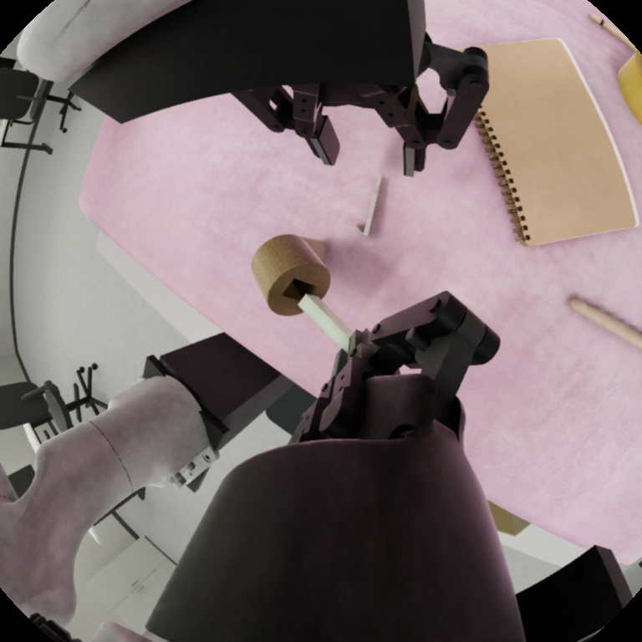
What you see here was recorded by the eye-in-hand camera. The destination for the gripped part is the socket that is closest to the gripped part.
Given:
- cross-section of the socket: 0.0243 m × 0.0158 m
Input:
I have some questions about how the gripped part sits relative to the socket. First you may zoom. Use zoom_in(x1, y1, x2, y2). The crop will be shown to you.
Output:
zoom_in(260, 250, 360, 350)
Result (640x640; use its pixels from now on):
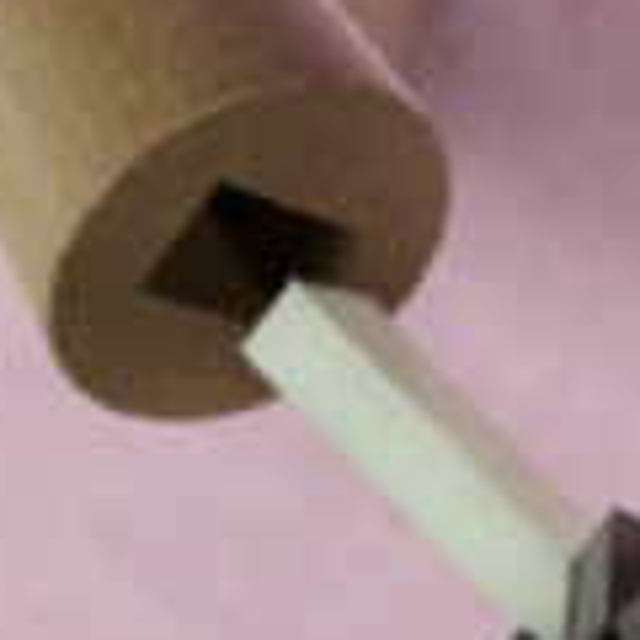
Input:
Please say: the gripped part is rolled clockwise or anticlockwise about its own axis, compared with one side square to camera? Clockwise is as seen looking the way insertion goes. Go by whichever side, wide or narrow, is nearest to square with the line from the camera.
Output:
anticlockwise
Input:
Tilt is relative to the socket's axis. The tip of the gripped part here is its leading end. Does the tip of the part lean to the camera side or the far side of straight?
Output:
It leans to the camera side, by 13°.
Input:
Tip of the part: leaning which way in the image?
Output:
Left
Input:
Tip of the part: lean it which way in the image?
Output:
Right
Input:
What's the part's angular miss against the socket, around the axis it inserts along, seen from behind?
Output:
5 degrees clockwise
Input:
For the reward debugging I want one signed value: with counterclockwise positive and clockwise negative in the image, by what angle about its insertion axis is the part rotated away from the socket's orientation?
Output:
-5°
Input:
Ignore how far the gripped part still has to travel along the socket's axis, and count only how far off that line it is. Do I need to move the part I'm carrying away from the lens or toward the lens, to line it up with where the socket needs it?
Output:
I need to move it toward the lens.
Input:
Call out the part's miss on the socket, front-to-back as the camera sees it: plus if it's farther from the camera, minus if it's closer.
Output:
+6.4 mm
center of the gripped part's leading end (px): (307, 323)
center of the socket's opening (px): (257, 263)
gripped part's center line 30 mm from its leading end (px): (497, 499)
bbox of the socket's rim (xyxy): [136, 181, 372, 337]
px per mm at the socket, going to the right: 9.0
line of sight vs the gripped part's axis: 65 degrees
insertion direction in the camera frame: [-0.46, -0.70, 0.55]
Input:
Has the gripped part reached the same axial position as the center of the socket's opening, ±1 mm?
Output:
no
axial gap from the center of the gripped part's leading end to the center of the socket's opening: 5.9 mm
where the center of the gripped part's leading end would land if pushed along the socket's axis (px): (285, 288)
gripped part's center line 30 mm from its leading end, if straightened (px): (434, 517)
